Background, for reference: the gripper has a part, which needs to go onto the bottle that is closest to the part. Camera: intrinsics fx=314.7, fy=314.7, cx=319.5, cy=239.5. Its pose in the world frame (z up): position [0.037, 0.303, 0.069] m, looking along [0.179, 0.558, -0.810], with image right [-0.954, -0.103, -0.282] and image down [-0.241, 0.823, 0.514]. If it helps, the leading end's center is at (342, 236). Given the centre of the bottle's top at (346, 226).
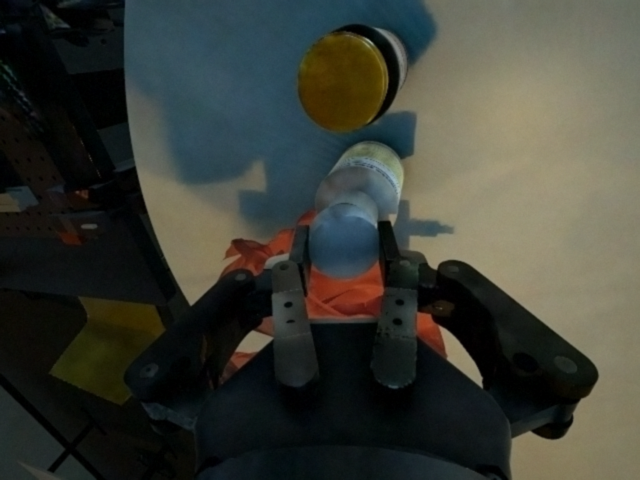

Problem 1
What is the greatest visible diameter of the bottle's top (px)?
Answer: 52

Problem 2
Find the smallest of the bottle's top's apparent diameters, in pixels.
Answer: 44

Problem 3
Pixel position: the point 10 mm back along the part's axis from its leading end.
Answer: (344, 244)

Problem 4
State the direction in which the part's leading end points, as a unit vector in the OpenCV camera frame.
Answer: [-0.04, -0.47, 0.88]

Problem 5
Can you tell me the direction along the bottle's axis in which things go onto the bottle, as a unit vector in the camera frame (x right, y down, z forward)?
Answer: [0.28, -0.51, 0.81]

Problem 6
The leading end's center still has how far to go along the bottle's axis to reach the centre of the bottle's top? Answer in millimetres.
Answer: 11.2 mm

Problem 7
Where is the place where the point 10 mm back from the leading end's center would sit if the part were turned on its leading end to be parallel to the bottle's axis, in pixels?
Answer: (338, 245)

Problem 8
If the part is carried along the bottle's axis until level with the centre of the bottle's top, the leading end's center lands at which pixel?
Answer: (346, 226)

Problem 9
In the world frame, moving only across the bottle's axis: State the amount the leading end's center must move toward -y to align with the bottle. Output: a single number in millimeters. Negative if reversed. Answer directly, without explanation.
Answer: 0.1

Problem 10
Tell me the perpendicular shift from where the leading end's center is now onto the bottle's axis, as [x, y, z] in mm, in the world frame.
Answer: [-0.1, -0.1, 0.0]

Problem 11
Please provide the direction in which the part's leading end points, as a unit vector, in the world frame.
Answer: [0.31, 0.11, -0.95]

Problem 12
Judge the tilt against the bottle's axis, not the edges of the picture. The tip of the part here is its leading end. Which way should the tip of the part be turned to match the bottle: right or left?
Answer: Right

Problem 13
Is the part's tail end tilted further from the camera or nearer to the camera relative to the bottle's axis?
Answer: nearer

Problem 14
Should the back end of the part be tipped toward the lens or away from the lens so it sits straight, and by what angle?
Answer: Away from the lens, 10°
